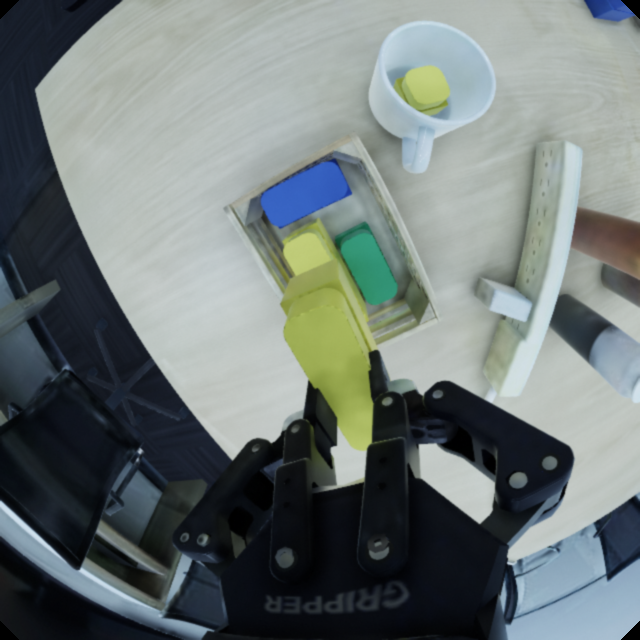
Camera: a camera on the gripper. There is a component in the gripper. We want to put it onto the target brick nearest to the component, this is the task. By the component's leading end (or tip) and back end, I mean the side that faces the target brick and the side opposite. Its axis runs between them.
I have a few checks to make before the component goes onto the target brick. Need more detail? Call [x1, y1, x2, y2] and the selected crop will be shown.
[200, 110, 490, 400]
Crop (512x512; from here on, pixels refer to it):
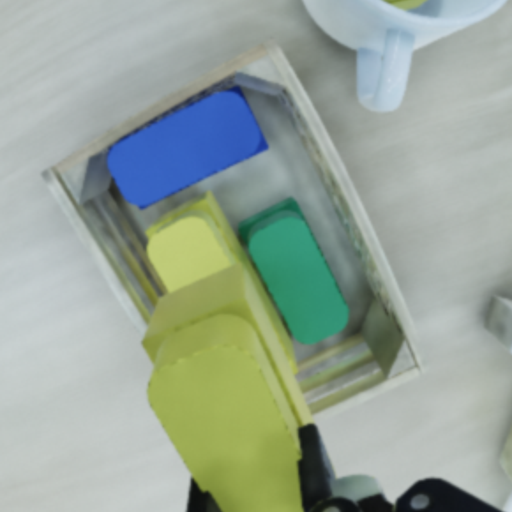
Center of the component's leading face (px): (255, 394)
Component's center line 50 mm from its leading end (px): (261, 479)
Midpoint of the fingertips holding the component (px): (264, 467)
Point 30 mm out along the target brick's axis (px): (307, 303)
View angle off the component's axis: 29°
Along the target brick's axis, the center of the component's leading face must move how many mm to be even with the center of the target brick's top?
Unclear from this far: roughly 56 to 81 mm. A closer look would help.
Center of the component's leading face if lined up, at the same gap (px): (317, 330)
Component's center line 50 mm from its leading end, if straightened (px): (258, 476)
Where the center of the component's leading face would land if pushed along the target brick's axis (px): (253, 334)
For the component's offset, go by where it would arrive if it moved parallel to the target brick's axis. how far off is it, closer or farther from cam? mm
farther, 21 mm
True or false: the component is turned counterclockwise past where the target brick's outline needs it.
False
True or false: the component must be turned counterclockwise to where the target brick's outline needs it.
True
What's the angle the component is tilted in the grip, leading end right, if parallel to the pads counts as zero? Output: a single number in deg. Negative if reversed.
-1
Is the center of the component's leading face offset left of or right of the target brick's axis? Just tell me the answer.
Left
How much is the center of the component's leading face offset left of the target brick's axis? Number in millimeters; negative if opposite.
25
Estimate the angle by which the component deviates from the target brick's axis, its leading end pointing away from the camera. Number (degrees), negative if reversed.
-1
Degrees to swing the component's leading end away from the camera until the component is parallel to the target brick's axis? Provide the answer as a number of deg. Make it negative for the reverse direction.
1
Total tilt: 2°
